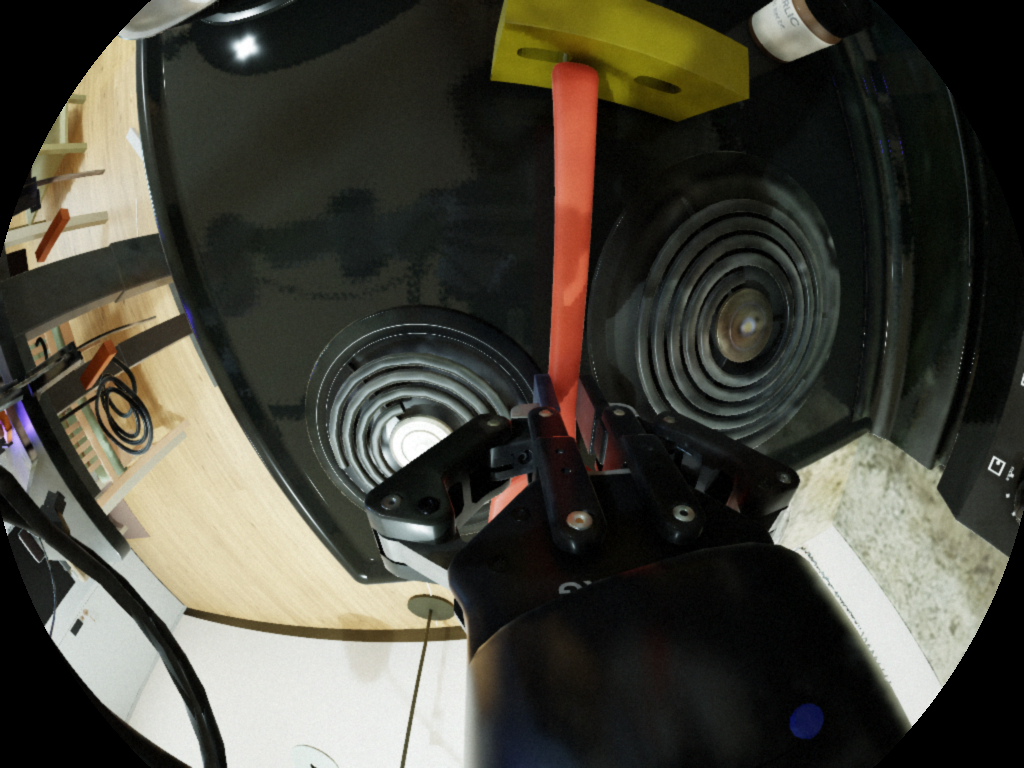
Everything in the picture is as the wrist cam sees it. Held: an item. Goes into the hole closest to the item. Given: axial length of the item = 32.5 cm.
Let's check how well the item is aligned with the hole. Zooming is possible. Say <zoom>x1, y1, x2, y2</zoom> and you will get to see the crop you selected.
<zoom>460, 0, 670, 210</zoom>
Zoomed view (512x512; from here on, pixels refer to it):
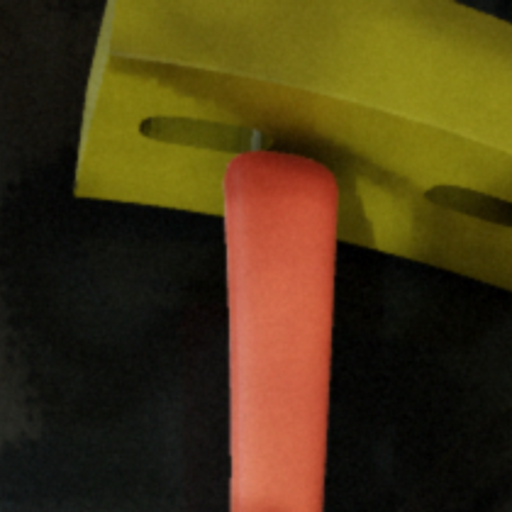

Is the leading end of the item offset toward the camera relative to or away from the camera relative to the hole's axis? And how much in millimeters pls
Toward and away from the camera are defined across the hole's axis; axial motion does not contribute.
0.9 mm toward

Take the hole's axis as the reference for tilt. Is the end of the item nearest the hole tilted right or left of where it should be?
left

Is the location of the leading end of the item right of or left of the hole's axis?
right

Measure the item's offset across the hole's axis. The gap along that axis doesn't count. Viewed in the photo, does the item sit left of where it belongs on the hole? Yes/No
No

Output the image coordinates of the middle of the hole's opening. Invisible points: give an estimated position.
(205, 135)

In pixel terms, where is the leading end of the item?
(280, 157)

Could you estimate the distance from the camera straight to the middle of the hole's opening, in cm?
17.9 cm

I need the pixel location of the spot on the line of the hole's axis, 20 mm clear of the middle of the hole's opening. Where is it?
(196, 226)

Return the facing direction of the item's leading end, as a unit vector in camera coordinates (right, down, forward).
[0.02, -0.91, -0.40]

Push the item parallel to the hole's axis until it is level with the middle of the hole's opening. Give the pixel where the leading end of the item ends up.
(282, 140)

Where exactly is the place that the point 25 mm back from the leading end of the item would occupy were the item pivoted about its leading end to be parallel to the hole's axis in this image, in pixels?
(270, 276)
